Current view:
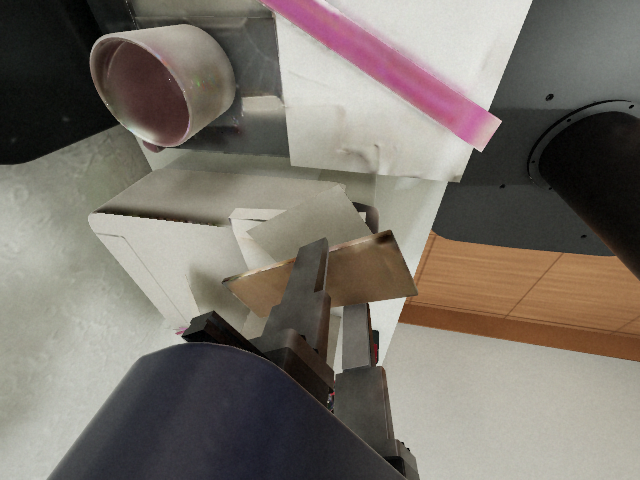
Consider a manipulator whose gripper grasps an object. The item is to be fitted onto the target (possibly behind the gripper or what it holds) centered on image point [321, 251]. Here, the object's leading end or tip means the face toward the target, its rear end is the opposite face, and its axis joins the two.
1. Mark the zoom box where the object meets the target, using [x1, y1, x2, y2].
[210, 80, 490, 360]
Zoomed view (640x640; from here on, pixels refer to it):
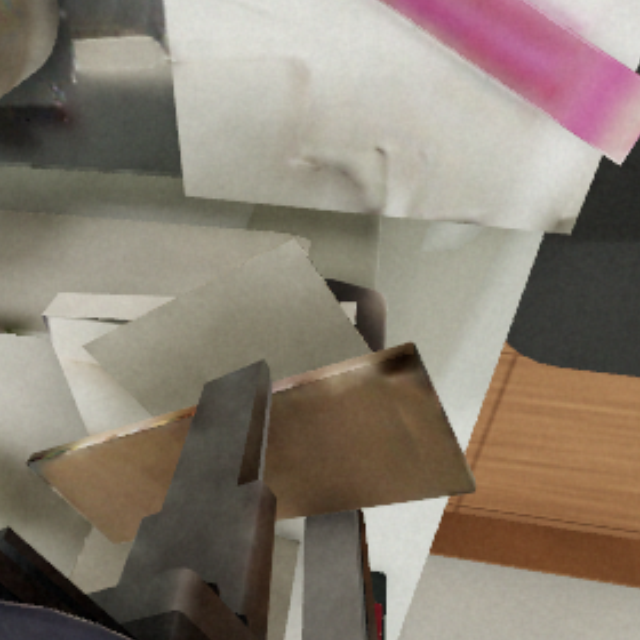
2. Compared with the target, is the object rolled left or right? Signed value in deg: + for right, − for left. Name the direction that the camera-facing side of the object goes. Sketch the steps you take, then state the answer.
Across its leading end, its midline runs from (76, 498) to (447, 414)
Matched to the target, that would run from (87, 508) to (438, 397)
So it's rolled about 5° right
Answer: 5
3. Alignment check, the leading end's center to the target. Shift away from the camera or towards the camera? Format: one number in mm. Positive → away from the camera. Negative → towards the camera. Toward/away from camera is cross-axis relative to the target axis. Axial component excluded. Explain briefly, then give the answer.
Leading end at (230, 463), target at (254, 392)
Gap along the axis ≈ 42.9 mm
Pushed straight on, it lands at (255, 374)
Its miss has a component of 18.1 px towards the camera
Scale that way ≈ 1.82 px/mm
Offset = 18.1 / 1.82 = 9.9 mm
Answer: 9.9
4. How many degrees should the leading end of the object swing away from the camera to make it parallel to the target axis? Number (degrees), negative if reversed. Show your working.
Leading end at (230, 463)
10 mm back along its center line: (223, 487)
If it were straight, that would be at (223, 488)
The difference has a component of 1.1 px towards the camera
At about 1.83 px/mm, that's 1.1 / 1.83 = 0.6 mm
Its rear end leans asin(0.6 / 10) = 3° that way, so its leading end points away from the camera
Answer: -3
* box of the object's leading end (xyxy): [30, 338, 475, 539]
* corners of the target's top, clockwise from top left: (80, 346), (294, 236), (431, 440), (228, 492)
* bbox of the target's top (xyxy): [80, 236, 431, 492]
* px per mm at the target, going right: 2.6
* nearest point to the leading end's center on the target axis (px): (230, 481)
